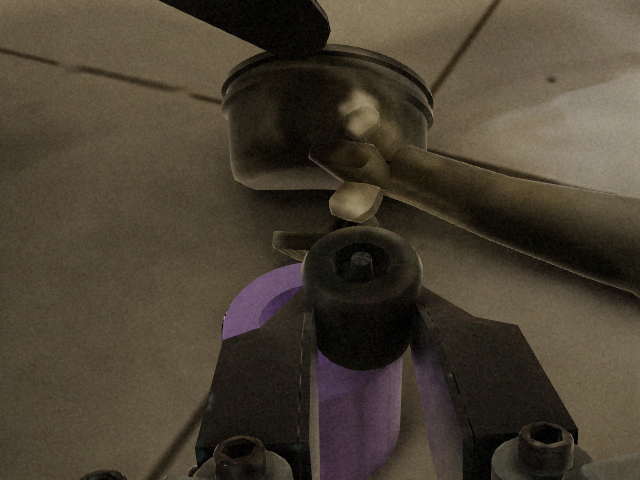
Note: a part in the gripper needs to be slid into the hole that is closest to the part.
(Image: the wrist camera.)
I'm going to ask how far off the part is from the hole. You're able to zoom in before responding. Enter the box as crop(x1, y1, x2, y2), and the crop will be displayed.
crop(190, 100, 570, 480)
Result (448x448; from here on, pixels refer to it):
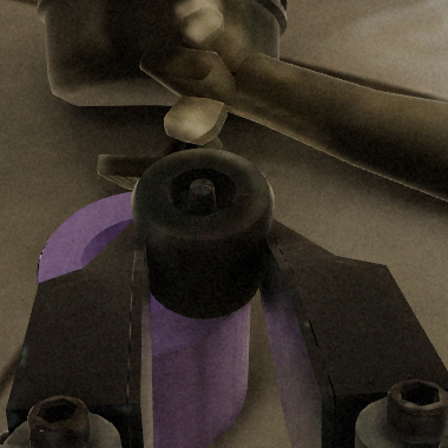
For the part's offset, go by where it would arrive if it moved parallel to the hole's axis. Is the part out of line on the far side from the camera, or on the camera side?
On the camera side, 15.7 mm.
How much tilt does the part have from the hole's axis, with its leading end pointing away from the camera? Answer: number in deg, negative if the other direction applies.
-0.5
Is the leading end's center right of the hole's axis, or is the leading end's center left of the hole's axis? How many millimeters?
9.8 mm right
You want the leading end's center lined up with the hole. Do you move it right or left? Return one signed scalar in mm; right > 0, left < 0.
-9.8
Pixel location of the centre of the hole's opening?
(143, 263)
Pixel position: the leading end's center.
(203, 279)
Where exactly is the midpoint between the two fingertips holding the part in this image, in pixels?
(199, 234)
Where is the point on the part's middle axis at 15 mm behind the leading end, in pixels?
(202, 210)
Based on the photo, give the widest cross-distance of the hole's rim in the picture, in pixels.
130
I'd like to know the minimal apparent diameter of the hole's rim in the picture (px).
97
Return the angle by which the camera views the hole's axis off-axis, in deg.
41.6
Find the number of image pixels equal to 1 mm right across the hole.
5.6
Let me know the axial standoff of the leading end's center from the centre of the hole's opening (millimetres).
13.4
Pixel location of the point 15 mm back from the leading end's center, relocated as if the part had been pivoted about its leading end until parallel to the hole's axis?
(202, 211)
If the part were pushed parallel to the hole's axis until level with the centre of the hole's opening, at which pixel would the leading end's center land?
(204, 331)
